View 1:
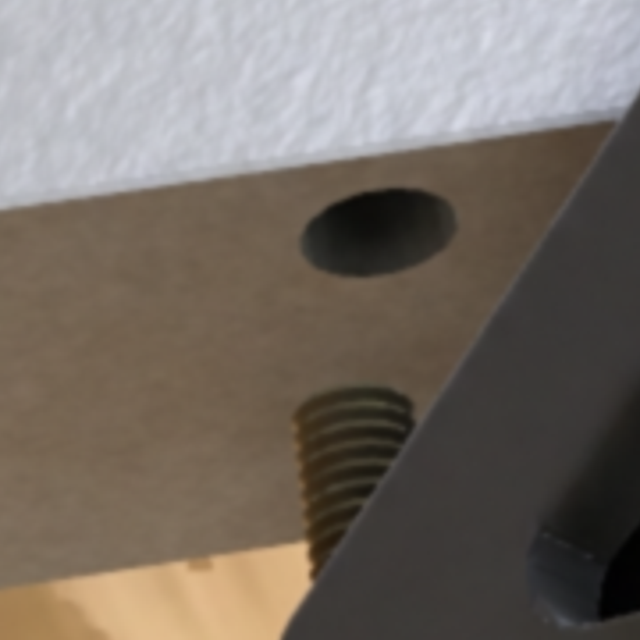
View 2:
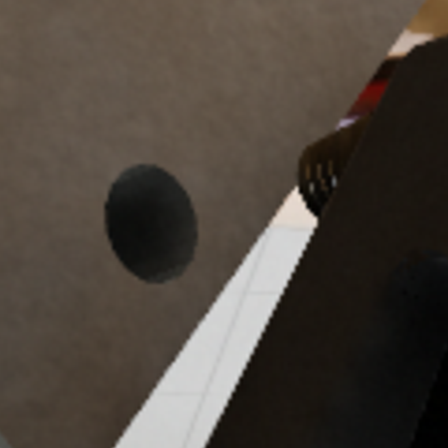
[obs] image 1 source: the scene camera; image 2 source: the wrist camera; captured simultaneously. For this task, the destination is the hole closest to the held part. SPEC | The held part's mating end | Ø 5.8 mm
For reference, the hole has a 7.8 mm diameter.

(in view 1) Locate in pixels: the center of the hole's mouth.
(379, 233)

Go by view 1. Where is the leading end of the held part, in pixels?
(352, 406)

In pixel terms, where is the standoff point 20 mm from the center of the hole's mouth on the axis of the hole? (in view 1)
(449, 588)

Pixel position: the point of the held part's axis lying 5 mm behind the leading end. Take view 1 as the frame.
(363, 501)

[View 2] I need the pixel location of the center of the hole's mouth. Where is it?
(152, 223)

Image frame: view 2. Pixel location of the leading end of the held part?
(325, 187)

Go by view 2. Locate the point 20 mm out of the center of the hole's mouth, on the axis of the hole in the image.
(360, 135)

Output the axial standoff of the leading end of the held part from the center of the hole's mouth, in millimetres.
12 mm

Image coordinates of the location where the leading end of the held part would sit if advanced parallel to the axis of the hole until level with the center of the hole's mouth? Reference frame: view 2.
(208, 235)

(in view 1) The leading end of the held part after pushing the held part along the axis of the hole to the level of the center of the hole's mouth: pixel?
(313, 200)

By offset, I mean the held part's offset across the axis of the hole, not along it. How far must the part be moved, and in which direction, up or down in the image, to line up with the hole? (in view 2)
2 mm up

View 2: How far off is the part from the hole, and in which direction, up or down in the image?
2 mm down

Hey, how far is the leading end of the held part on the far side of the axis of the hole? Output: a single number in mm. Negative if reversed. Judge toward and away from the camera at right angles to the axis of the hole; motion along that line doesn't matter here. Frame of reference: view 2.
4

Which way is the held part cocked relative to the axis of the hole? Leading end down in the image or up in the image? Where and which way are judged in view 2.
down

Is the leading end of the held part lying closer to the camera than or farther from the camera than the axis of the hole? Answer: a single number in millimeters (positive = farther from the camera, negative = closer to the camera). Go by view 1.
-4

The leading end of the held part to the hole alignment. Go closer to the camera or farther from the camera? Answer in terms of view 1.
farther
